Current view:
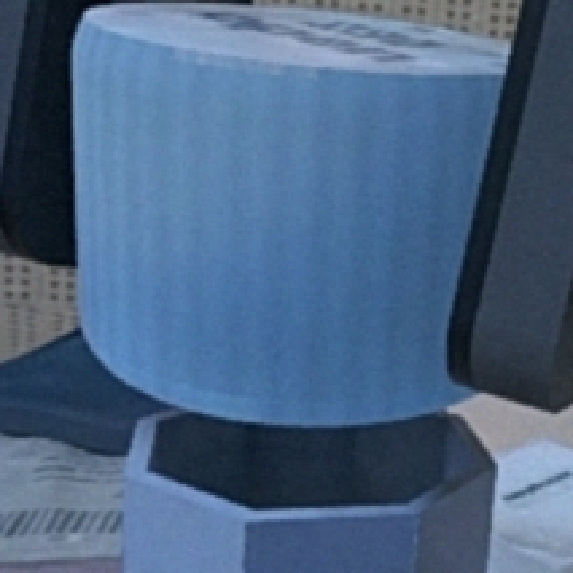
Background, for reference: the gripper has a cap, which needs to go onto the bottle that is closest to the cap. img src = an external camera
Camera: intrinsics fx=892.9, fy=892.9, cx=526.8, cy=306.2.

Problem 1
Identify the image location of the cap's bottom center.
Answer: (318, 320)

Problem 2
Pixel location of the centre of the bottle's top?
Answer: (315, 441)

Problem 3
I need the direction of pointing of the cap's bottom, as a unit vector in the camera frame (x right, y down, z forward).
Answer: [-0.12, 0.92, 0.38]

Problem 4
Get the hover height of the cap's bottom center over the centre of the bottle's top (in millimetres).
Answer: 9 mm

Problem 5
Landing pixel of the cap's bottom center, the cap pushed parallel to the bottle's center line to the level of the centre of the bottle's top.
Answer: (312, 425)

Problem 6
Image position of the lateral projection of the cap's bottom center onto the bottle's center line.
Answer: (321, 332)

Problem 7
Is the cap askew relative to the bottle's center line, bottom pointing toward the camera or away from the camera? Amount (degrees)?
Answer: Away, 10°

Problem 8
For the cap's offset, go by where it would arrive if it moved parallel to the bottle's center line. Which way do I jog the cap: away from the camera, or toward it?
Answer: toward

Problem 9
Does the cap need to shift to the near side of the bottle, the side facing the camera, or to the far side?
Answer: near
